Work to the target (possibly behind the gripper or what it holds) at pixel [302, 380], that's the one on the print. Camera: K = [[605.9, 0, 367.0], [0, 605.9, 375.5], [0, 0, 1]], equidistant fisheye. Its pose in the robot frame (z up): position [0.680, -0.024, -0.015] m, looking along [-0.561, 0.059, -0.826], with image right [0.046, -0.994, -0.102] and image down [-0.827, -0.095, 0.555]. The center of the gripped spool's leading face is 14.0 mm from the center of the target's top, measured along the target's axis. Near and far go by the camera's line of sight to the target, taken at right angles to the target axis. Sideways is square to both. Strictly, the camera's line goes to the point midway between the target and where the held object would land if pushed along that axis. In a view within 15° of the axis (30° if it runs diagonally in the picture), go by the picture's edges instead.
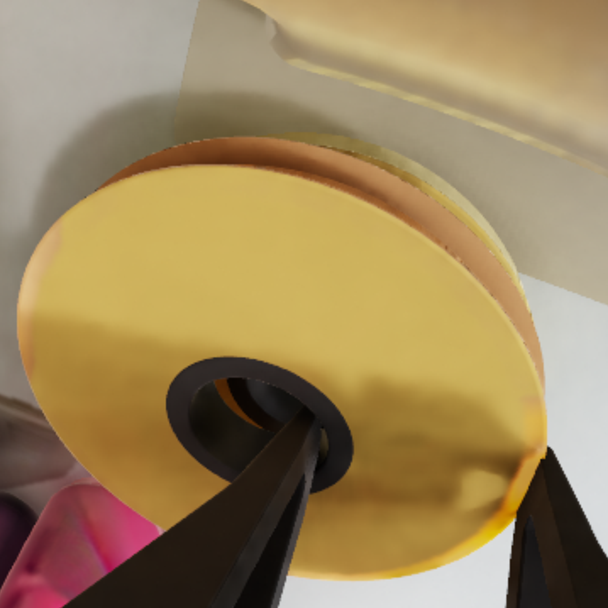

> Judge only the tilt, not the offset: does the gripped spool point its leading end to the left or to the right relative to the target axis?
Right

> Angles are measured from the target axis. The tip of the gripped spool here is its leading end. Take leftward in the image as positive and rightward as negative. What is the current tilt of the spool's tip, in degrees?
-2°

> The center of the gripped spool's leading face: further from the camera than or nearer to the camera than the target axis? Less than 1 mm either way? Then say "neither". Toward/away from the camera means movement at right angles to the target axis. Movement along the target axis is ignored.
Nearer

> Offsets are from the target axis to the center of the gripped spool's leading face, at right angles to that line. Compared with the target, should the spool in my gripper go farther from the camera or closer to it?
It should go farther from the camera.

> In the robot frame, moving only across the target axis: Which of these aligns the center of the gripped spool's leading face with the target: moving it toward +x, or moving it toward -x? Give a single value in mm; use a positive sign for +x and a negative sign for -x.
-7.1

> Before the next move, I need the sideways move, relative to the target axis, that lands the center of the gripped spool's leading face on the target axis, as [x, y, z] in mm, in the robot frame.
[-7.1, -3.2, 0.0]

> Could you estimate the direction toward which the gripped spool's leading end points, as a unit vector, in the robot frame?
[0.13, -0.07, -0.99]

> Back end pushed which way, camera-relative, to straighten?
Toward the camera.

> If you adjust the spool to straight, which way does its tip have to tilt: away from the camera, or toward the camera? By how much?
Away from the camera, 8 degrees
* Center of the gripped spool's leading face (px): (277, 387)
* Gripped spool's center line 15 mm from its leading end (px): (257, 433)
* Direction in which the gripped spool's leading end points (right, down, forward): [0.18, -0.65, 0.74]
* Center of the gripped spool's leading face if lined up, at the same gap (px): (291, 413)
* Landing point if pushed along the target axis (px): (289, 356)
